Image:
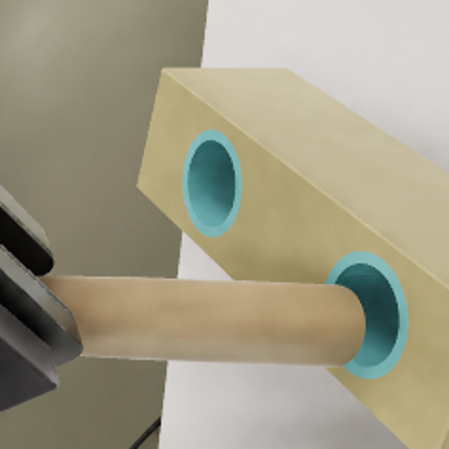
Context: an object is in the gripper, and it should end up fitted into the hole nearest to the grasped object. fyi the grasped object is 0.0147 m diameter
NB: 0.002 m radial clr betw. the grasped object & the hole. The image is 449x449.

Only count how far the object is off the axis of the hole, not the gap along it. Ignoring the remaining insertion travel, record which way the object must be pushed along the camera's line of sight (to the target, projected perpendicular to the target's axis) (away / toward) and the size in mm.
Toward, 1.2 mm
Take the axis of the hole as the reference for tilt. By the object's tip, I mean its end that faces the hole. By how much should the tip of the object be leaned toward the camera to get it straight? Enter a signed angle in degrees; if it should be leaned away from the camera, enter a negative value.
7°
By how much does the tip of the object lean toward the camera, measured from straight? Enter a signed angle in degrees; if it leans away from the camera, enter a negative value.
-7°
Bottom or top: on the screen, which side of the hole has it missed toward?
bottom
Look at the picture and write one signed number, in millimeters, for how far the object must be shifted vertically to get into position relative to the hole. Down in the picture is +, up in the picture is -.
-1.4 mm
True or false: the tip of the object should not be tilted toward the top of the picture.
False
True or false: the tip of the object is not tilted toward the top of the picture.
True
